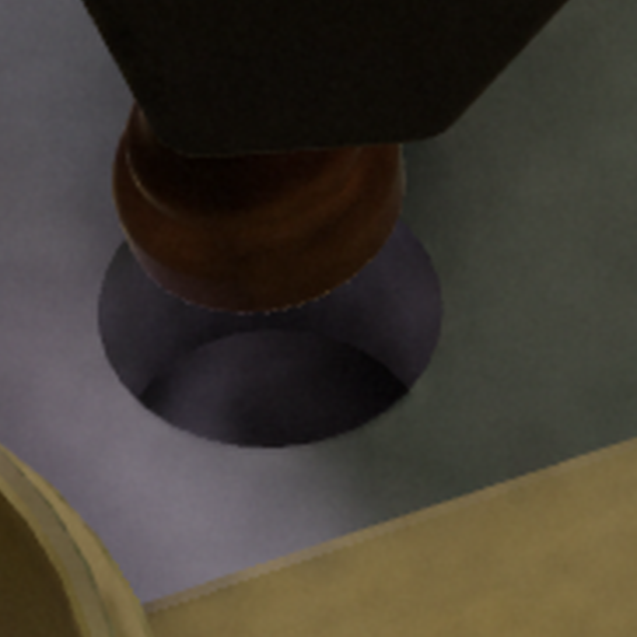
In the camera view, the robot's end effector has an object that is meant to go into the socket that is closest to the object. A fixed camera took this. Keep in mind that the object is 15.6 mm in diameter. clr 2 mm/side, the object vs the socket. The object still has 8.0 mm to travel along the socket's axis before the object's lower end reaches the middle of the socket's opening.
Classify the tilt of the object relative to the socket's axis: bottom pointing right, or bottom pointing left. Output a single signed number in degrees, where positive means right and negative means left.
9
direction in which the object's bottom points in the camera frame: [0.19, 0.46, 0.87]
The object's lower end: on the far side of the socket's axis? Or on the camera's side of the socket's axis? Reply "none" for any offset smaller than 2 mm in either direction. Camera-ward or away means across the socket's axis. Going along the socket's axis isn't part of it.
none
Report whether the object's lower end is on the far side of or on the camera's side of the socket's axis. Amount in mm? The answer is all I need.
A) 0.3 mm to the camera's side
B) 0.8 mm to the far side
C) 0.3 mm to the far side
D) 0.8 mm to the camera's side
B
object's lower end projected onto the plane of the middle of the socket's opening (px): [268, 295]
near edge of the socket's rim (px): [274, 448]
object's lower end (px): [265, 201]
